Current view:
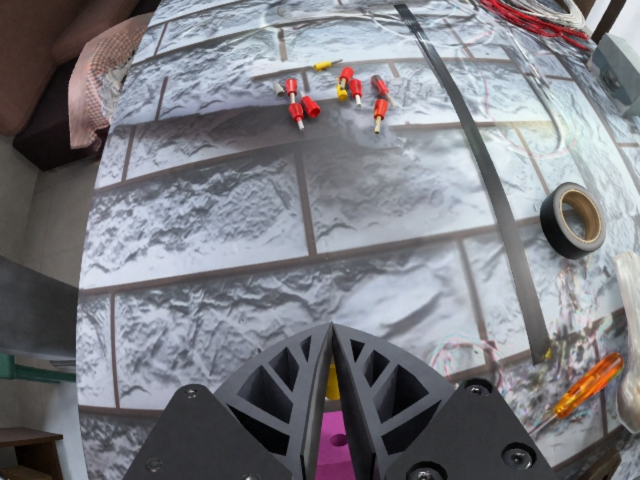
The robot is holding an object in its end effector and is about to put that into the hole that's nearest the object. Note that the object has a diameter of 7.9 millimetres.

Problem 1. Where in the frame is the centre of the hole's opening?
[339, 440]
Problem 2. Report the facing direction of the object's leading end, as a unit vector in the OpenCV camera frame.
[0.07, 0.98, 0.21]
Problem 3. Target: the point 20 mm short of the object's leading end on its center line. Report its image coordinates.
[332, 353]
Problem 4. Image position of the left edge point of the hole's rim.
[329, 440]
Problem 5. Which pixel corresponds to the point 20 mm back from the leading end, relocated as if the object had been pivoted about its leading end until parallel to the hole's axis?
[331, 352]
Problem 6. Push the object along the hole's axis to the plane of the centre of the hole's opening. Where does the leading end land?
[338, 446]
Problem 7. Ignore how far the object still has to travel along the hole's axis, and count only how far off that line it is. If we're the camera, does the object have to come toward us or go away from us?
away from us
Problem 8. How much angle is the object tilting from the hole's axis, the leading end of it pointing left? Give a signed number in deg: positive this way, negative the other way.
0.8
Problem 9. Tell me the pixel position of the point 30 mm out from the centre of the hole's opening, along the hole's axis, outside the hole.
[335, 390]
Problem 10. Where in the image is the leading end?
[334, 394]
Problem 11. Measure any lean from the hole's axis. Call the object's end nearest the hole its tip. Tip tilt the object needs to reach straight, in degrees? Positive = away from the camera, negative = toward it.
-3.7°
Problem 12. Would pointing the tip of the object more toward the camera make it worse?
No
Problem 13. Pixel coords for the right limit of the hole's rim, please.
[349, 439]
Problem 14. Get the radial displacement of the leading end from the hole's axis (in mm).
4.7 mm
